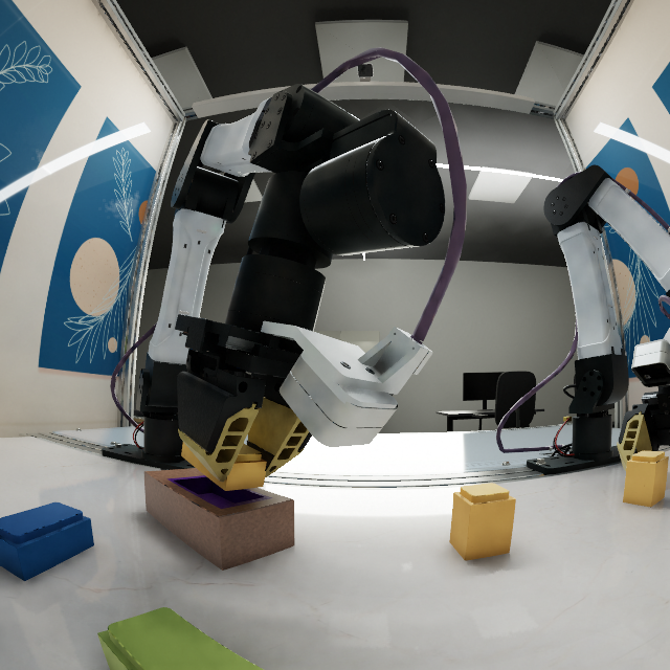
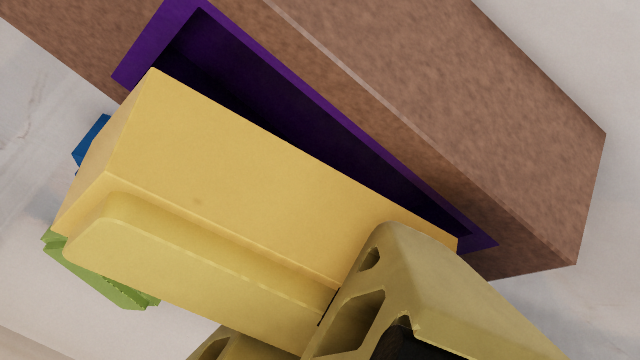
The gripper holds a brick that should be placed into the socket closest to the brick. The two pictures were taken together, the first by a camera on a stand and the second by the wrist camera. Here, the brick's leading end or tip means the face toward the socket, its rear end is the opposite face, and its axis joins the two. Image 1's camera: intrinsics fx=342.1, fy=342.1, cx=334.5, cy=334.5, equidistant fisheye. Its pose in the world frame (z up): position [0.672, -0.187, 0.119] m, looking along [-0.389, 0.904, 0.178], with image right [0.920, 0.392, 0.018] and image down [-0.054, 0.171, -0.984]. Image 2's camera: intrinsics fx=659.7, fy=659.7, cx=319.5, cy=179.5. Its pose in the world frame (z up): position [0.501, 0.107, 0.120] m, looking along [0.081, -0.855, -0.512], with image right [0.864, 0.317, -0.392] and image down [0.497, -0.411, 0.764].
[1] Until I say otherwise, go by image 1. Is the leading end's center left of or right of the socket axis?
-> Right
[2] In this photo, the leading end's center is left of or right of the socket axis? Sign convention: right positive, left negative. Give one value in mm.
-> 3.3
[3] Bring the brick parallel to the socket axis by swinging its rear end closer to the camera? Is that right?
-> No
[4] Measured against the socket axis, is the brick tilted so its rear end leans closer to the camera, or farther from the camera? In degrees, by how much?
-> 7.2° closer
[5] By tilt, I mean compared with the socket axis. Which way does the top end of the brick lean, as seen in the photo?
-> Right
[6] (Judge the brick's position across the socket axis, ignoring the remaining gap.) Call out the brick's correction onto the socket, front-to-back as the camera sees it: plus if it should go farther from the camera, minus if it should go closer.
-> -5.2 mm
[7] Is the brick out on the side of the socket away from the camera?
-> Yes
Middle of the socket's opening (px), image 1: (215, 489)
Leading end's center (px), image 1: (219, 471)
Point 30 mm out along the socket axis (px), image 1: (214, 448)
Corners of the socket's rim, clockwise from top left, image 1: (172, 480), (211, 476), (265, 497), (220, 506)
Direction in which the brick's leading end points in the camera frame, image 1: [-0.19, 0.98, -0.11]
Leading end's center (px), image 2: (276, 189)
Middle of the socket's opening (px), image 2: (298, 158)
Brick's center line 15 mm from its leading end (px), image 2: (254, 261)
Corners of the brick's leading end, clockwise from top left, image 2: (152, 65), (459, 238), (358, 272), (92, 140)
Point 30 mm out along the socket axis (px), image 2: (231, 281)
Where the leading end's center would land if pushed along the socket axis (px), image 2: (302, 141)
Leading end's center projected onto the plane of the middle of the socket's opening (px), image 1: (219, 487)
